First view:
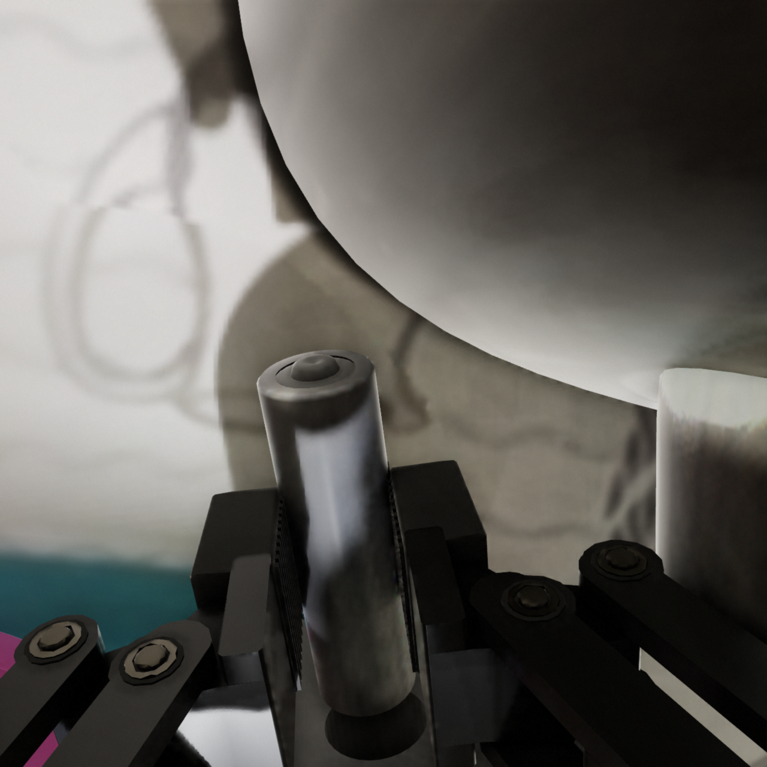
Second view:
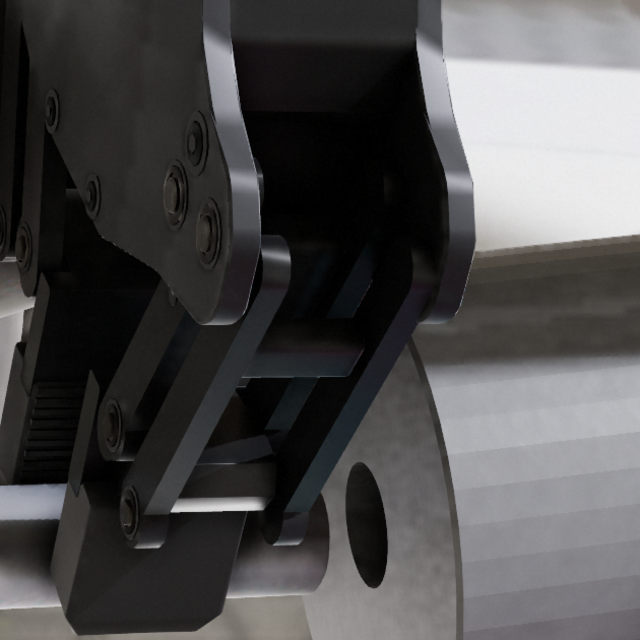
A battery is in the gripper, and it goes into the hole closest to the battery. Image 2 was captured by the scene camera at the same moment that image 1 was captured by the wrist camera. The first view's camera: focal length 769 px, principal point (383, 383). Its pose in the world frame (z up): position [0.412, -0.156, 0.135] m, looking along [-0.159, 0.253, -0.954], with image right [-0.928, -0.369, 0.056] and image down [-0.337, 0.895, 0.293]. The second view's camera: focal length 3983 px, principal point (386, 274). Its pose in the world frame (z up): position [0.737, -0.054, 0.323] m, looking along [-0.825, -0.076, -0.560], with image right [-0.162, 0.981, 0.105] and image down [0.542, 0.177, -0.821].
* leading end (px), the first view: (367, 679)
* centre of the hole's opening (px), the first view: (375, 720)
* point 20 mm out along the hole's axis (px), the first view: (358, 597)
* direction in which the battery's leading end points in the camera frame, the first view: [0.12, 0.91, 0.41]
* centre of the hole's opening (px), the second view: (366, 525)
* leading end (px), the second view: (309, 534)
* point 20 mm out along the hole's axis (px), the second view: (198, 546)
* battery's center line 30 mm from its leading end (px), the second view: (57, 545)
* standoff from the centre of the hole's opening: 6.9 mm
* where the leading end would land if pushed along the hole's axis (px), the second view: (367, 527)
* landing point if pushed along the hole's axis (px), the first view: (373, 720)

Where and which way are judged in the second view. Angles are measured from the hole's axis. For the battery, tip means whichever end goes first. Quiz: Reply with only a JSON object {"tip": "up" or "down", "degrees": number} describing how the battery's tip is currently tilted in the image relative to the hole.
{"tip": "down", "degrees": 4}

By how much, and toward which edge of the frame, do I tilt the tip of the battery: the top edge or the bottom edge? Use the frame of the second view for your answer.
4° toward the top edge

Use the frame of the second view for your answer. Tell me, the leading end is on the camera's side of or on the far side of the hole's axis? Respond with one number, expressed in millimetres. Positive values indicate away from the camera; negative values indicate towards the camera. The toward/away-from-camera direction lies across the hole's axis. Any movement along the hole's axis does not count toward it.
-0.3

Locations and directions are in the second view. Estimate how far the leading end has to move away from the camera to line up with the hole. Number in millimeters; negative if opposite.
+0.3

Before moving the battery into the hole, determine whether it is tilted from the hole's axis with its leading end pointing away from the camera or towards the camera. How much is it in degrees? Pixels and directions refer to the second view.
away, 5°

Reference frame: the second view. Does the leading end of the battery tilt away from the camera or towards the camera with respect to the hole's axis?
away
